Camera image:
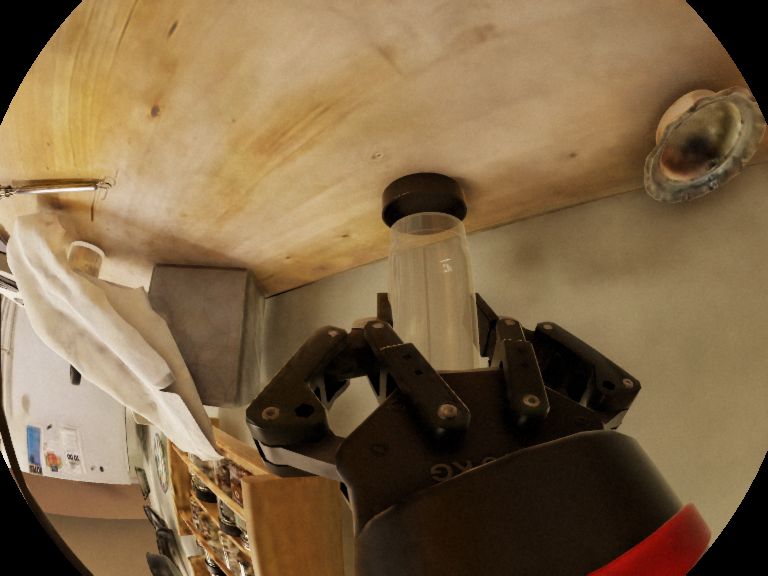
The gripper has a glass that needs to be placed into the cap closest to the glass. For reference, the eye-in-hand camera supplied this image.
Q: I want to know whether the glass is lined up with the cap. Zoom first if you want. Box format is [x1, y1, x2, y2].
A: [310, 140, 560, 390]
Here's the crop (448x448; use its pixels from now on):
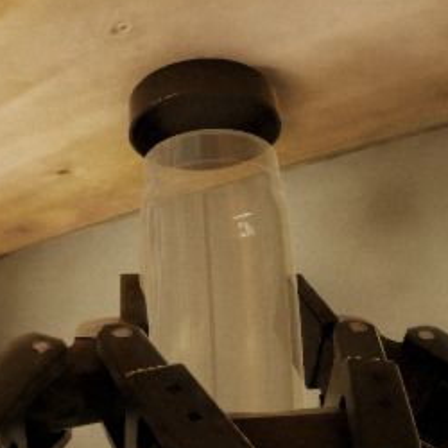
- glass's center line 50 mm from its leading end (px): (219, 312)
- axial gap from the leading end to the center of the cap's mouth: 7.7 mm
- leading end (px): (210, 164)
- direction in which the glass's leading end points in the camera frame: [-0.01, -0.96, 0.30]
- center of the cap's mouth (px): (205, 135)
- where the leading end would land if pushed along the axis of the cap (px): (208, 144)
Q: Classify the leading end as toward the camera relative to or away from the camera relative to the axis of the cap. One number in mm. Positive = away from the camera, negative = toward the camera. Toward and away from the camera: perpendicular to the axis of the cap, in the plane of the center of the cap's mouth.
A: 6.1
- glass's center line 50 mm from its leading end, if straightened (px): (221, 312)
